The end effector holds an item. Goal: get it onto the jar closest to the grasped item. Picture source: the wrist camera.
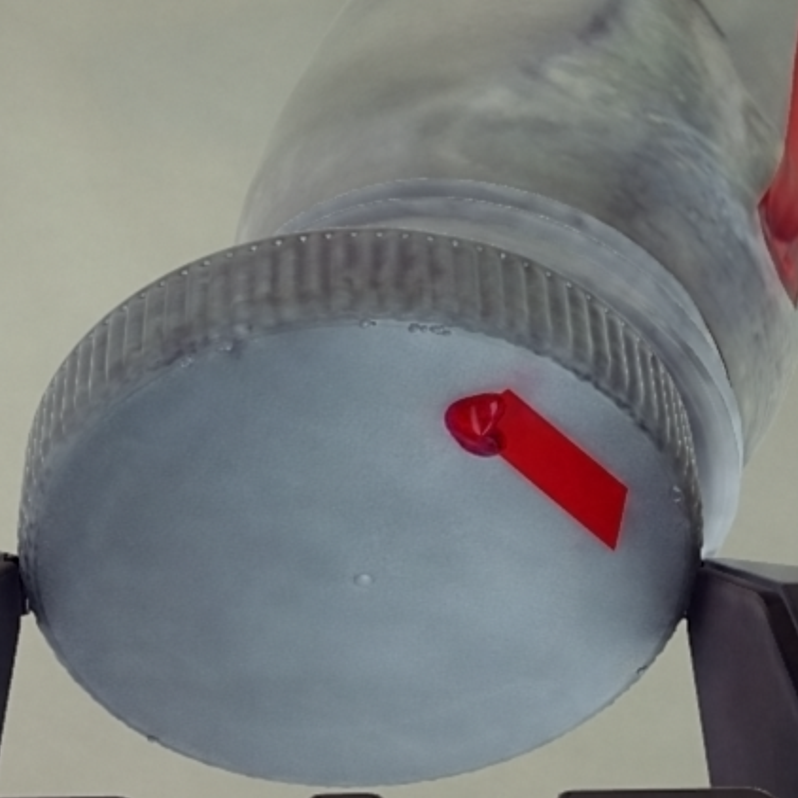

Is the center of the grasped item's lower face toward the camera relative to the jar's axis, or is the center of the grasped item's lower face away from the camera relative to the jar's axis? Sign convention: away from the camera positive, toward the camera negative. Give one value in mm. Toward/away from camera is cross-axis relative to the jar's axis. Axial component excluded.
-3.8

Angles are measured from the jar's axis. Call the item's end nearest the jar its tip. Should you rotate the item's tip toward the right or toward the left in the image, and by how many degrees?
Toward the right, 16°

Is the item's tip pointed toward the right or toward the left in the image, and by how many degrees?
Toward the left, 16°

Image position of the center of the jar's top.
[455, 457]

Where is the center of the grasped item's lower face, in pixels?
[360, 489]

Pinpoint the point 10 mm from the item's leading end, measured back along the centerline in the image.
[363, 585]

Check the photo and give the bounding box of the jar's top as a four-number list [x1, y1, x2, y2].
[202, 237, 721, 645]

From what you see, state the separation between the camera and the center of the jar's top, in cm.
17.4 cm

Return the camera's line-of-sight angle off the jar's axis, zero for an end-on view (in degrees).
44°

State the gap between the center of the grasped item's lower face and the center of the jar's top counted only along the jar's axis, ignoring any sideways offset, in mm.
10.8 mm

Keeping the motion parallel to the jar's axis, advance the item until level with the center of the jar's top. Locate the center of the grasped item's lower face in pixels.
[396, 399]

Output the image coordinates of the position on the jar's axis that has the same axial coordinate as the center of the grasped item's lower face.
[423, 550]

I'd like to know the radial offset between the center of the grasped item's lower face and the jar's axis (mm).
7.2 mm

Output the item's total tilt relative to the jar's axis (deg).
16°
